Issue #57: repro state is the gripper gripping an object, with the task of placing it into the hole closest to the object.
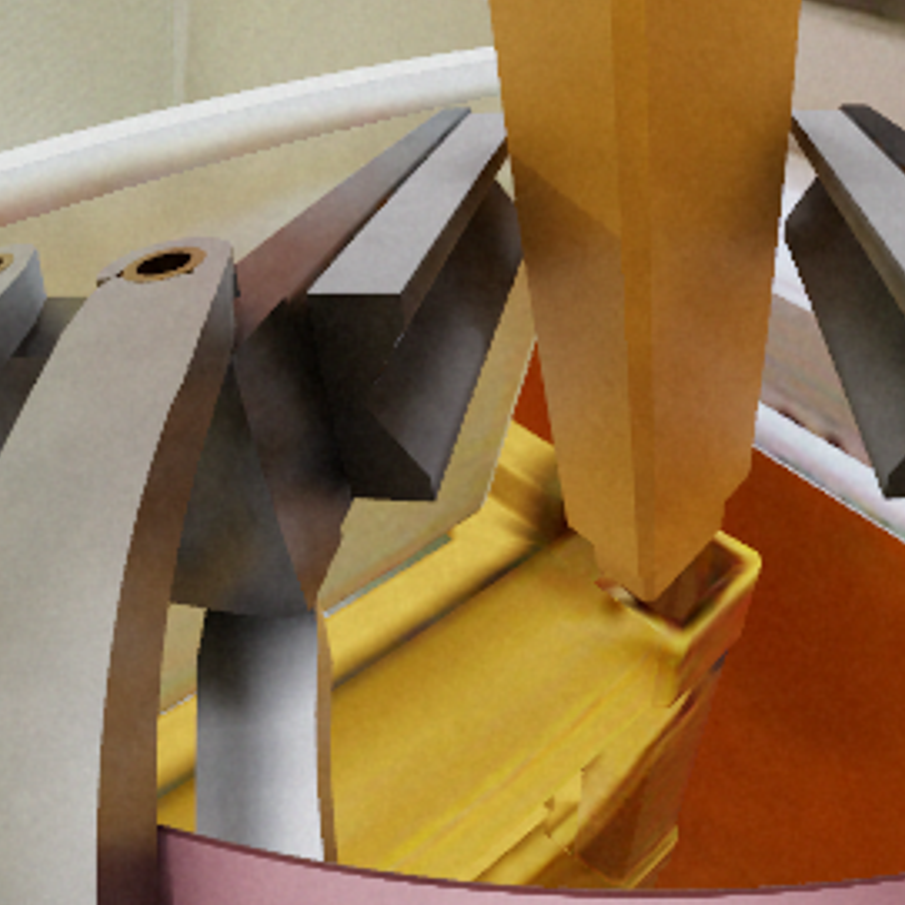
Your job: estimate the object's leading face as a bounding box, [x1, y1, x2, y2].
[591, 484, 726, 605]

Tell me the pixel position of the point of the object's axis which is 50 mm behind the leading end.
(659, 393)

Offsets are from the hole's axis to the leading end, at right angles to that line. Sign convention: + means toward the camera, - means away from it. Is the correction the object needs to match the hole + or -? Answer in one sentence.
The correction is -.

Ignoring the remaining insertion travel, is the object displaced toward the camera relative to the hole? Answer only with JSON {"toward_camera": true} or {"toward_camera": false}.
{"toward_camera": true}

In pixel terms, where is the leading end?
(660, 542)

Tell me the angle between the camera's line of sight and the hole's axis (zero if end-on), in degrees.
44.1 deg

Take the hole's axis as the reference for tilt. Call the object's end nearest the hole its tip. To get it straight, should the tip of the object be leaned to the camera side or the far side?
Lean it 16.6° to the camera side.

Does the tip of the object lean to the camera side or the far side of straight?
It leans to the far side, by 16.6°.

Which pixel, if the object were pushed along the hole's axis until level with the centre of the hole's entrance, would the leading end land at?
(651, 592)

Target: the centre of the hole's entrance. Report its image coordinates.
(679, 571)
